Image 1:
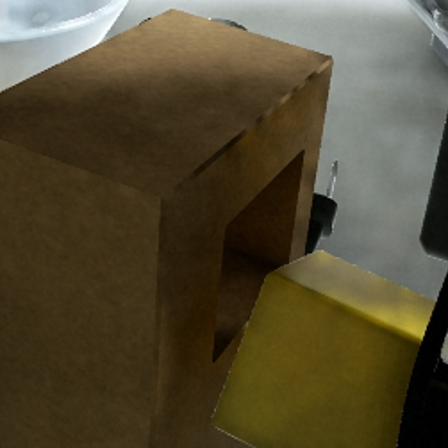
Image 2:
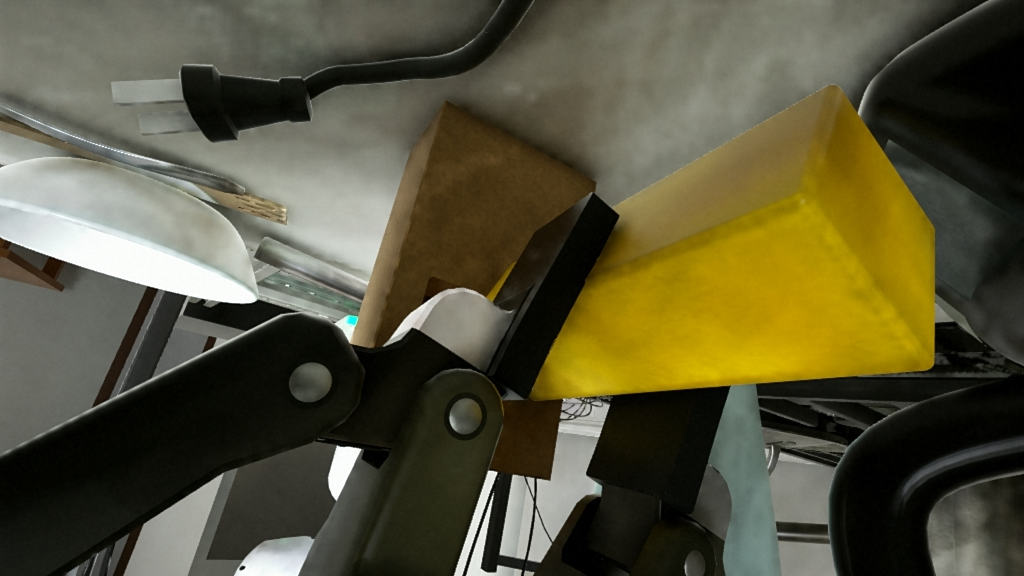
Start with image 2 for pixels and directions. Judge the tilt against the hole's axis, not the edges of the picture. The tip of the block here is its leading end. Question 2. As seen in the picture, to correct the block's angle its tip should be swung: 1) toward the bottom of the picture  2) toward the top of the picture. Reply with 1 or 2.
2
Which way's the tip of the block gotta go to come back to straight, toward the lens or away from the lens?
Away
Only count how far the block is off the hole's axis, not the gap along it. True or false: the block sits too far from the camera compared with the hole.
True
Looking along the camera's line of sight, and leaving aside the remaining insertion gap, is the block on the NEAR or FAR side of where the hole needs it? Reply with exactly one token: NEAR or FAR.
FAR
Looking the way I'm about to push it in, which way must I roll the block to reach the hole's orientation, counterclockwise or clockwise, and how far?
Counterclockwise, 25°.
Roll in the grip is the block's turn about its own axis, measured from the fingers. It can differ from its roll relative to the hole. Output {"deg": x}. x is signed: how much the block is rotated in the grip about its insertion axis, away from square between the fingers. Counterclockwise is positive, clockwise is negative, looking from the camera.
{"deg": -6}
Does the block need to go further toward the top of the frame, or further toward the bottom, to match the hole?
Further toward the bottom
